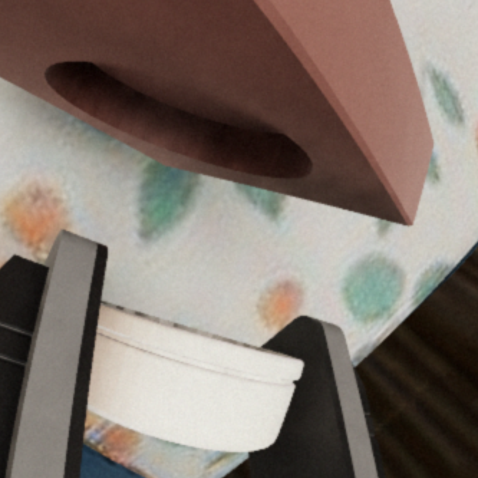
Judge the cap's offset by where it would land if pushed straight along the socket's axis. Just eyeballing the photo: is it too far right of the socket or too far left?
It's too far right.
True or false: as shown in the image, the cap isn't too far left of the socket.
True
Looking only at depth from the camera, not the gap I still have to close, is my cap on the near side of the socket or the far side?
It's on the far side.
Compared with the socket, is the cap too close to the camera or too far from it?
Too far
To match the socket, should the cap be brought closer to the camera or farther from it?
Closer
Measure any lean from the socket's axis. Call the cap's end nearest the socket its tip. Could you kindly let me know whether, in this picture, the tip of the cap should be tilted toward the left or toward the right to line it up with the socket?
The tip should be tilted toward the right.
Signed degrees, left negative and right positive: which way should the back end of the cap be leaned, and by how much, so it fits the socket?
-2°
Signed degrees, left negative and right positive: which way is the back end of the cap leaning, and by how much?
+2°
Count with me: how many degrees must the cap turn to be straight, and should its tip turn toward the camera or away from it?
9 degrees, toward the camera.
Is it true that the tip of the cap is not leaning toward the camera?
Yes
